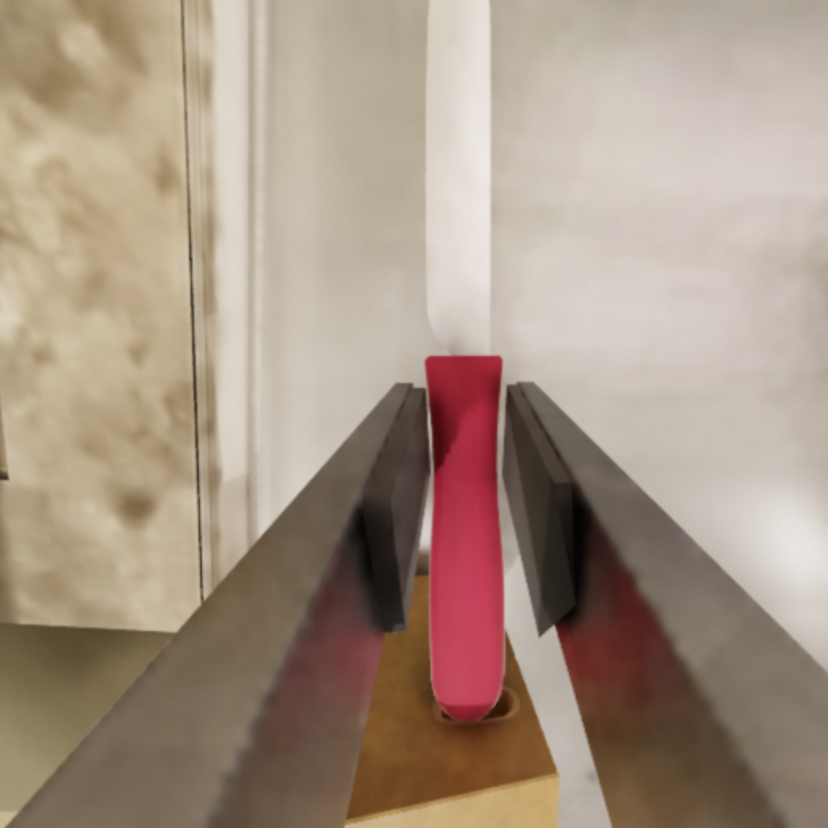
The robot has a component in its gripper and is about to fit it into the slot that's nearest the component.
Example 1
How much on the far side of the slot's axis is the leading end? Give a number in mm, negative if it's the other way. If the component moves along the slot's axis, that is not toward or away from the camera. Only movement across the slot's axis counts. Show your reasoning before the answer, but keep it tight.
Leading end at (468, 713), slot at (476, 703)
Gap along the axis ≈ 1.0 mm
Pushed straight in, it lands at (468, 717)
Its miss has a component of 13.3 px toward the camera
Scale that way ≈ 3.6 px/mm
Offset = 13.3 / 3.6 = 3.7 mm
Answer: -3.7
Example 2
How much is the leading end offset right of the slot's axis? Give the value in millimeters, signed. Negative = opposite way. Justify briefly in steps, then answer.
Leading end at (468, 713), slot at (476, 703)
Gap along the axis ≈ 1.0 mm
Pushed straight in, it lands at (468, 717)
Its miss has a component of 7.9 px left
Scale that way ≈ 3.43 px/mm
Offset = 7.9 / 3.43 = 2.3 mm
Answer: -2.3
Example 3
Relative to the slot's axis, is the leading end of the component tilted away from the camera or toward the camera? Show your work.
Leading end at (468, 713)
50 mm back along its center line: (467, 554)
If it were straight, that would be at (467, 549)
The difference has a component of 5.1 px toward the camera
At about 2.09 px/mm, that's 5.1 / 2.09 = 2.4 mm
Its tail end leans asin(2.4 / 50) = 3° that way, so its leading end points away from the camera
Answer: away
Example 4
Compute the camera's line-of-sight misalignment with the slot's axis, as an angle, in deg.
40 degrees
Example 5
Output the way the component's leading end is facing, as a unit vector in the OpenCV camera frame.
[0.01, 0.98, 0.18]
